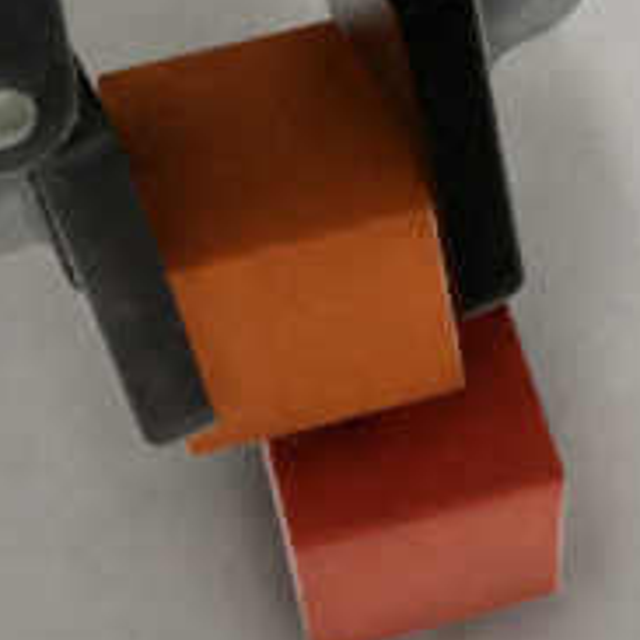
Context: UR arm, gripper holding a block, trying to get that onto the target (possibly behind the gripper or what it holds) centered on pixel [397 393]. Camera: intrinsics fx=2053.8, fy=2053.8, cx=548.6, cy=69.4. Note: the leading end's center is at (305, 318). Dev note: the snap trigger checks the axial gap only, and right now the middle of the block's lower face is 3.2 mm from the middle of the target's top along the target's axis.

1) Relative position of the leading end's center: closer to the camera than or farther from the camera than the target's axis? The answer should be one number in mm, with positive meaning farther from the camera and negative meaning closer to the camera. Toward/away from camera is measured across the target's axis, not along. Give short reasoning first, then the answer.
Leading end at (305, 318), target at (397, 393)
Gap along the axis ≈ 3.2 mm
Pushed straight on, it lands at (307, 336)
Its miss has a component of 68.5 px farther from the camera
Scale that way ≈ 9.18 px/mm
Offset = 68.5 / 9.18 = 7.5 mm
Answer: 7.5
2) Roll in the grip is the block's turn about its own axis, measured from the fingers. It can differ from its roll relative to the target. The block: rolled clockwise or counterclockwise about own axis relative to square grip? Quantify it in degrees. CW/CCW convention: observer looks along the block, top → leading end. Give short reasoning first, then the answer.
Across its leading end, its midline runs from (171, 352) to (437, 285)
Square in the fingers, that would run from (177, 373) to (428, 265)
So it's rolled about 12° clockwise
Answer: clockwise, 12°
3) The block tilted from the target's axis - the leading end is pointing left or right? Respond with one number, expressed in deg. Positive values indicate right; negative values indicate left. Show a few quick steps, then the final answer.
Leading end at (305, 318)
20 mm back along its center line: (268, 180)
If it were straight, that would be at (288, 197)
The difference has a component of 18.3 px left
At about 11.58 px/mm, that's 18.3 / 11.58 = 1.6 mm
Its top leans asin(1.6 / 20) = 5° that way, so its leading end points right
Answer: 5
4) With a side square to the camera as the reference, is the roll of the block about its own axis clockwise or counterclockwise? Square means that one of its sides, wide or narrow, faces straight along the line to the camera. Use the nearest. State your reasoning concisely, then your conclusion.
Across its leading end, its midline runs from (171, 352) to (437, 285)
Square to the camera, that would run from (172, 356) to (436, 281)
So it's rolled about 2° clockwise
Answer: clockwise
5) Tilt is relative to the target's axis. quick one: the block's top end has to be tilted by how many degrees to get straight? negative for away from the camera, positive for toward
+6°
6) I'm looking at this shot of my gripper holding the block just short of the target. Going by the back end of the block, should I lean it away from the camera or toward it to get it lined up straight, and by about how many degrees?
Toward the camera, 6°
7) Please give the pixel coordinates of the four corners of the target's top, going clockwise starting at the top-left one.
(234, 313), (492, 250), (569, 478), (292, 552)
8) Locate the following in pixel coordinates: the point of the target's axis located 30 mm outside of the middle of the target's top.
(383, 213)
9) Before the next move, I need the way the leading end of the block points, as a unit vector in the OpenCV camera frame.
[0.08, 0.69, 0.72]
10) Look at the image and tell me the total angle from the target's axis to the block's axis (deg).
8°
